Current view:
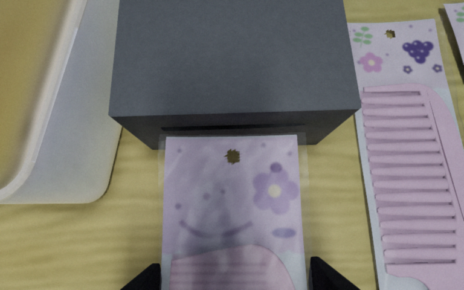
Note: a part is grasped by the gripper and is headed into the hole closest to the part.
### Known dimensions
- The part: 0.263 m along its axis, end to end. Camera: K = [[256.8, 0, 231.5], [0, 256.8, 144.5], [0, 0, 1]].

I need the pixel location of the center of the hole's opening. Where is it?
(233, 127)

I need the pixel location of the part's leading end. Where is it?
(232, 132)

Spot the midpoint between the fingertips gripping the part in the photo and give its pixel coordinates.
(234, 272)

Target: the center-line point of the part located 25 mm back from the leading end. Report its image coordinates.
(234, 189)

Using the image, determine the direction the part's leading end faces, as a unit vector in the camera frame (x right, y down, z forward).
[-0.03, -0.97, 0.22]

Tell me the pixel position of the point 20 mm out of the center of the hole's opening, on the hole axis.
(235, 170)

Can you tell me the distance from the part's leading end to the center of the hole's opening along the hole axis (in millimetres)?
4

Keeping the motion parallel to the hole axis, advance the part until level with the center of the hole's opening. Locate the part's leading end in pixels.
(232, 125)

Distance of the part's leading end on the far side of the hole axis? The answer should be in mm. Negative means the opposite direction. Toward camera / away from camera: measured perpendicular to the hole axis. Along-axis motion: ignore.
-3

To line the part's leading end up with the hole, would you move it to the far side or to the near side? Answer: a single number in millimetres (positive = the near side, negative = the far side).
-3

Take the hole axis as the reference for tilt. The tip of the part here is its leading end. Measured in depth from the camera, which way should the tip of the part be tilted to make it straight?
Away from the camera

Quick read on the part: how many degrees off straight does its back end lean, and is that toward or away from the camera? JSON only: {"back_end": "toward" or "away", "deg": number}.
{"back_end": "away", "deg": 2}
